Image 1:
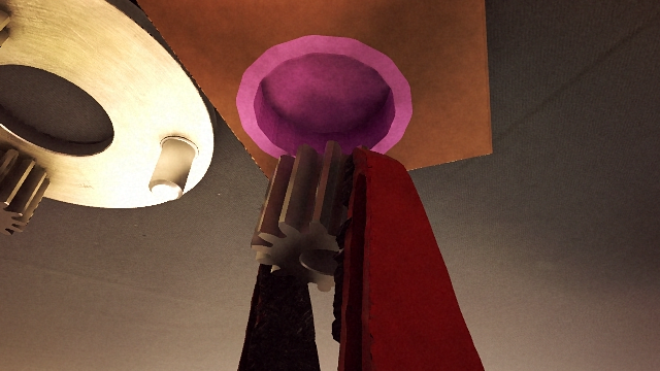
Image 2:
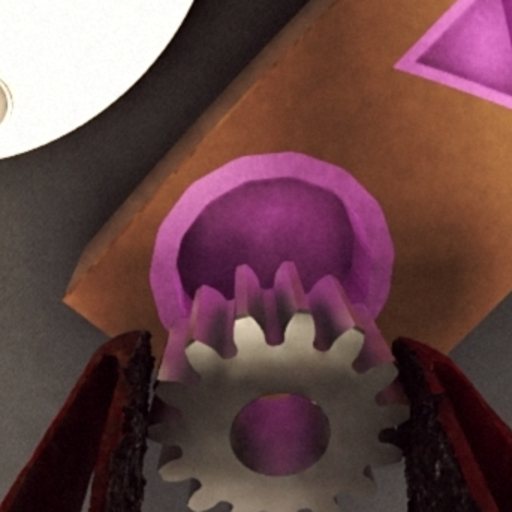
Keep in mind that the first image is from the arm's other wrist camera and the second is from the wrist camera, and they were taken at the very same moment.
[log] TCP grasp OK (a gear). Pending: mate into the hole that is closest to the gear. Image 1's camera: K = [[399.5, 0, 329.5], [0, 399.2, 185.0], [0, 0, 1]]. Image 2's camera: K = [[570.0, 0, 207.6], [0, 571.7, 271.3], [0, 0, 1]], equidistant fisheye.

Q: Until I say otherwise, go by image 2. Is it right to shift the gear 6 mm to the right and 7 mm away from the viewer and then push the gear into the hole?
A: Not yet. That move goes the wrong way. Swing the gear's back end 3.4° to the right and 7.0° away from the viewer, pivoting on its leading end. Move the gear 6 mm to the right and 7 mm toward the viewer. Then slide it straight in.
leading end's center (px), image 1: [340, 187]
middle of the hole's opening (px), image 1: [324, 114]
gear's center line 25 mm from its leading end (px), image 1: [328, 262]
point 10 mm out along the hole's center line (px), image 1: [323, 136]
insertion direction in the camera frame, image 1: [0.02, -0.78, 0.62]
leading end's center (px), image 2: [272, 365]
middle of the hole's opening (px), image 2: [275, 276]
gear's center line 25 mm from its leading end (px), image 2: [280, 435]
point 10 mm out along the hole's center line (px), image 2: [282, 294]
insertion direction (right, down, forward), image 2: [-0.05, -0.38, 0.92]
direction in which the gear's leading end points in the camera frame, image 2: [0.05, -0.29, 0.96]
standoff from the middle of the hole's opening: 24 mm
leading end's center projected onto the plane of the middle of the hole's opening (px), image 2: [257, 309]
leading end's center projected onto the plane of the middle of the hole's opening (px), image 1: [340, 131]
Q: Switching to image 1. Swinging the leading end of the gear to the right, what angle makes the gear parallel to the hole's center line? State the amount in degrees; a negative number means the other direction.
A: -7.5
